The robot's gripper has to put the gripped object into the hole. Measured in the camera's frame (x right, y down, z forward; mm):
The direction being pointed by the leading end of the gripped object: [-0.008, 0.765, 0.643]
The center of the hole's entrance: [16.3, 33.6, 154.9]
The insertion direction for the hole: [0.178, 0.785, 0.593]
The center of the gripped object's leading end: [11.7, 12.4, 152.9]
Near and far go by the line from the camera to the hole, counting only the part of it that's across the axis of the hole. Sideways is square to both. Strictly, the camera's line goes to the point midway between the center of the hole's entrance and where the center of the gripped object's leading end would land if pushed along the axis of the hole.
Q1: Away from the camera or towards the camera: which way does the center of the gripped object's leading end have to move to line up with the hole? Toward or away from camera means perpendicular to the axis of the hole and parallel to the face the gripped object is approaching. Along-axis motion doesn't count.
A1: towards

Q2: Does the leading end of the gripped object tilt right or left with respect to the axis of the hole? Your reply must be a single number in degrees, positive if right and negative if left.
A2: -11

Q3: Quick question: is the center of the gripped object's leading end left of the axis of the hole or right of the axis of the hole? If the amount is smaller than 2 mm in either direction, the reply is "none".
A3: none

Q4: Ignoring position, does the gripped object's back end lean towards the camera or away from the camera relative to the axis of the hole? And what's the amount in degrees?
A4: 4 degrees towards
